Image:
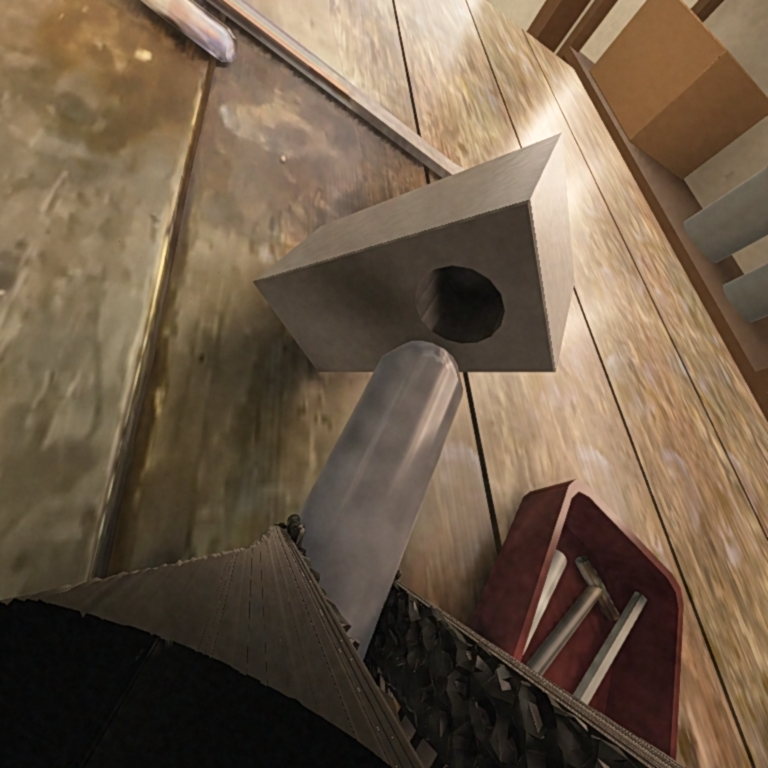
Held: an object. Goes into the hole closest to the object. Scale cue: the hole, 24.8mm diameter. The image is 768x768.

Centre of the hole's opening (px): (457, 308)
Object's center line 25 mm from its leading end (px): (394, 436)
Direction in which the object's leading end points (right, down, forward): [0.41, -0.82, 0.41]
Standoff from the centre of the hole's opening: 13 mm
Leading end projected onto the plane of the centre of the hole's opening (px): (445, 328)

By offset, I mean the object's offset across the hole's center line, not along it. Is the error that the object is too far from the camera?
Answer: Yes

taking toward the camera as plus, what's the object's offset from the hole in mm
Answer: -9 mm

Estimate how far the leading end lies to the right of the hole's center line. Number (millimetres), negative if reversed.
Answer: 0

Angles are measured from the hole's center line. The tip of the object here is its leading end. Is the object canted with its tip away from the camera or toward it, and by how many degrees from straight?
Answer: Tip toward the camera, 10°

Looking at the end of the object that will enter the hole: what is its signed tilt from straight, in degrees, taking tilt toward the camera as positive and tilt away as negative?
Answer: 10°
